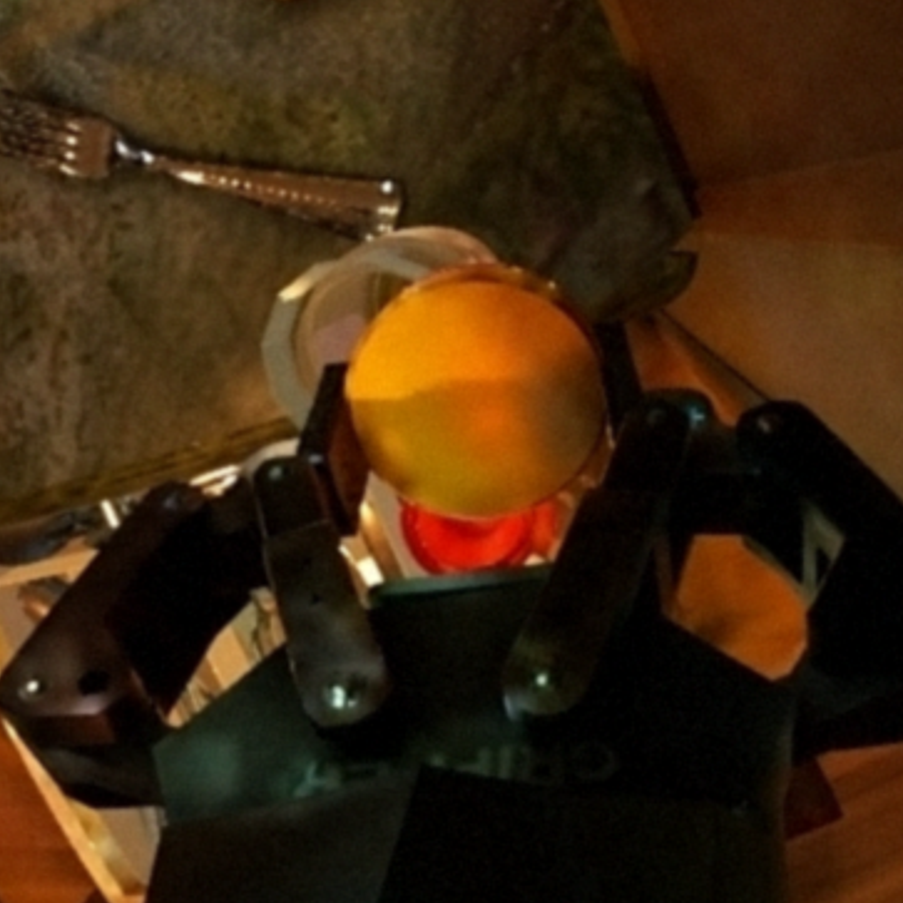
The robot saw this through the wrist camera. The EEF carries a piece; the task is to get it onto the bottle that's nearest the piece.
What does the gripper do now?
Tilt the piece's back end 2 degrees up in the image, pivoting on its leading end. Move the piece 28.2 mm left and 3.3 mm up in the image. Then guide it straight on.
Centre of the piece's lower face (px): x=481, y=378
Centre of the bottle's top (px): x=360, y=356
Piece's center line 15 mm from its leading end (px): x=476, y=393
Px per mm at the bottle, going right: 4.3
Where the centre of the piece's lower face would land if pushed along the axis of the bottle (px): x=483, y=374
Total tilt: 2 degrees
